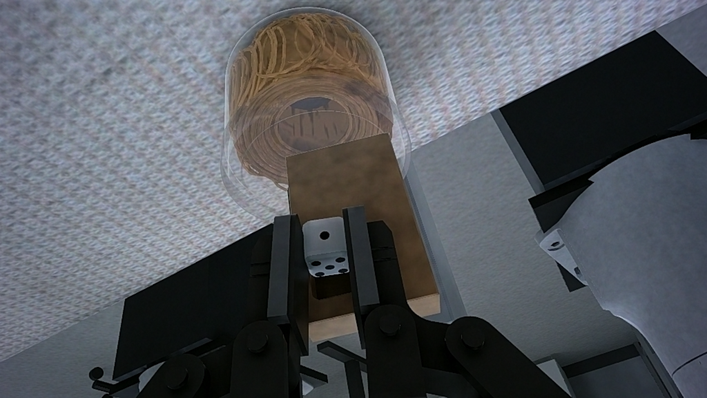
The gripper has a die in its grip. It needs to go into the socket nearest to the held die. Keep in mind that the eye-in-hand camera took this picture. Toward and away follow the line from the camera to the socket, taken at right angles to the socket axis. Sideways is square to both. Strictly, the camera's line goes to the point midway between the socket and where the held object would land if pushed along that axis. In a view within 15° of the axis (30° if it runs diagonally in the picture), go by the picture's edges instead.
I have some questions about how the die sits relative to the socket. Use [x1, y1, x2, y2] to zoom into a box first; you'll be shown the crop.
[290, 200, 400, 310]
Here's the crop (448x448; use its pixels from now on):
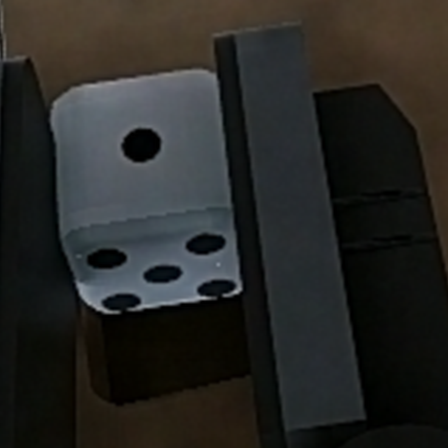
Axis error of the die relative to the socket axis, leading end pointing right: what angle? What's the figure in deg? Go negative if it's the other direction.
-3
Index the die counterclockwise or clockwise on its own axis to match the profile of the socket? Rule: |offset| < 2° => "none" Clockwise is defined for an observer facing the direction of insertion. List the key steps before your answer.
Across its leading end, its midline runs from [82, 246] to [250, 222]
Matched to the socket, that would run from [83, 250] to [249, 218]
So it's rolled about 3° clockwise
So: Counterclockwise
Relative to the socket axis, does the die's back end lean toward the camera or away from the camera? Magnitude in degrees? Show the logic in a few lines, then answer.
Leading end at [166, 234]
10 mm back along its center line: [150, 177]
If it were straight, that would be at [141, 172]
The difference has a component of 7.8 px toward the camera
At about 10.09 px/mm, that's 7.8 / 10.09 = 0.8 mm
Its back end leans asin(0.8 / 10) = 5° that way, so its leading end points away from the camera
So: Toward, 5°
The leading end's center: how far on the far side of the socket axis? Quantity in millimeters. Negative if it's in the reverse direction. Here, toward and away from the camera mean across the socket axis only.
3.0
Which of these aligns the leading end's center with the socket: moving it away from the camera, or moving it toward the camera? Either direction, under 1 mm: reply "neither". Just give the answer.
Toward
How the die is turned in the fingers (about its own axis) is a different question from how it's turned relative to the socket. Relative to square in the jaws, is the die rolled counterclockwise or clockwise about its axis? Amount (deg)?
Counterclockwise, 1°
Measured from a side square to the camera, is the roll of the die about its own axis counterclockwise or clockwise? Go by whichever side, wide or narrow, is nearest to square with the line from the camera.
Clockwise
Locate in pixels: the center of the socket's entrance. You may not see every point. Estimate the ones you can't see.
[172, 308]
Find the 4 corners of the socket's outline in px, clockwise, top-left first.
[74, 252], [247, 211], [277, 368], [93, 411]
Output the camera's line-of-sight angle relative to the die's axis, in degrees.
29°
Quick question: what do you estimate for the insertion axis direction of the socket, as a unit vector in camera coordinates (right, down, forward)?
[0.17, 0.60, 0.78]
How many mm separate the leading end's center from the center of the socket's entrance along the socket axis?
6.8 mm
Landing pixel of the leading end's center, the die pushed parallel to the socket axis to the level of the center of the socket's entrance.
[182, 273]
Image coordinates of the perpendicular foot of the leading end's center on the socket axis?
[156, 270]
